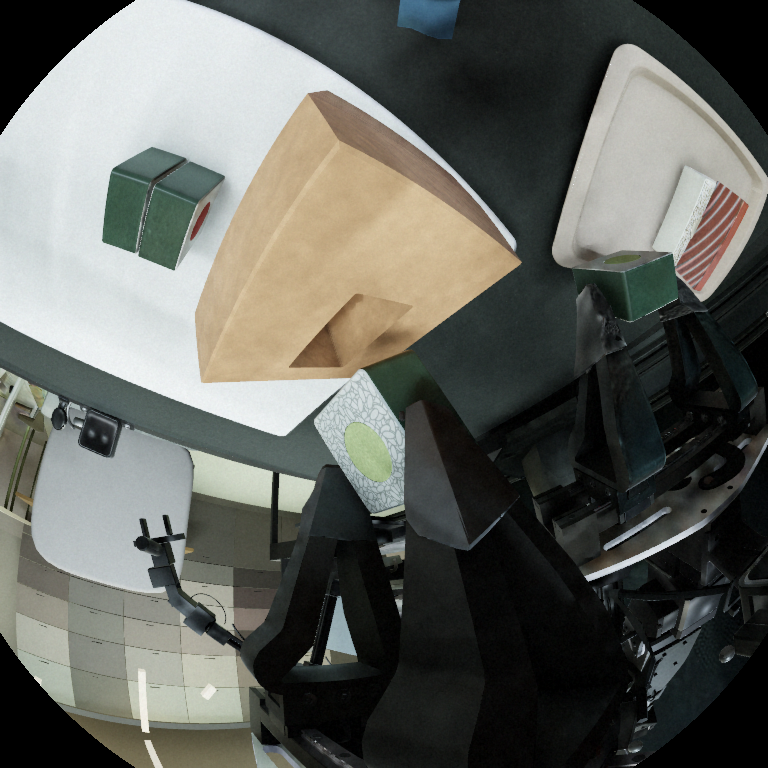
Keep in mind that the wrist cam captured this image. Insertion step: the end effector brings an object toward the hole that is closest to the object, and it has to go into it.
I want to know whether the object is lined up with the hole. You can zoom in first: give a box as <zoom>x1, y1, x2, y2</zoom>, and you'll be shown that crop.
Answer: <zoom>250, 230, 570, 550</zoom>
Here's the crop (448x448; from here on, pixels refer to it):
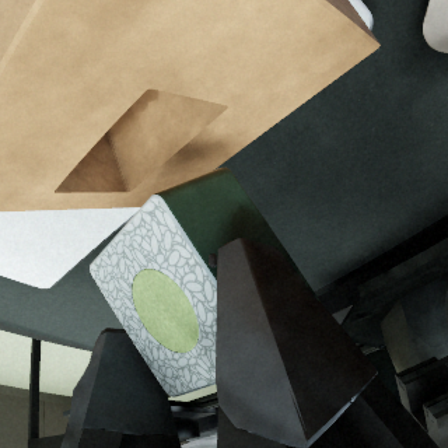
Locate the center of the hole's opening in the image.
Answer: [136, 150]
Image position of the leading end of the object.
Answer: [151, 218]
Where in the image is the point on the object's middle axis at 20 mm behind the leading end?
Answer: [200, 296]
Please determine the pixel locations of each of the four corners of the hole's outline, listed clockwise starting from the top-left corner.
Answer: [147, 88], [230, 106], [130, 192], [52, 192]
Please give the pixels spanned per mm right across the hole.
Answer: 4.3
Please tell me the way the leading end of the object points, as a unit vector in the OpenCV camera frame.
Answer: [-0.54, -0.83, 0.15]
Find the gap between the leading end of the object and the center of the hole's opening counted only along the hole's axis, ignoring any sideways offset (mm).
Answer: 17 mm
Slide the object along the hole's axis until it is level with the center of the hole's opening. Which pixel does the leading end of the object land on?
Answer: [128, 153]
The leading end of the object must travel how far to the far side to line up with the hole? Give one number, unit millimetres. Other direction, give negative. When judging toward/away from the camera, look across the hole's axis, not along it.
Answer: 0
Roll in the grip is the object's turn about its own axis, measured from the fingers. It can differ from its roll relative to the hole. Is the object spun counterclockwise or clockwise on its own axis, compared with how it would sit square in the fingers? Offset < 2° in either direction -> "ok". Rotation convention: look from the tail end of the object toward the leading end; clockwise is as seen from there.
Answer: counterclockwise
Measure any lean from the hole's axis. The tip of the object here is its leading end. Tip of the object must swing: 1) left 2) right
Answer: 2
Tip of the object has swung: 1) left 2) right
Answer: 1
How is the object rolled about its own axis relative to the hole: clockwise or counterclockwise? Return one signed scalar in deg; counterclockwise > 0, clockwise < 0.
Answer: 9
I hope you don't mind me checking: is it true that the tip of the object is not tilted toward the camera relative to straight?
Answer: No
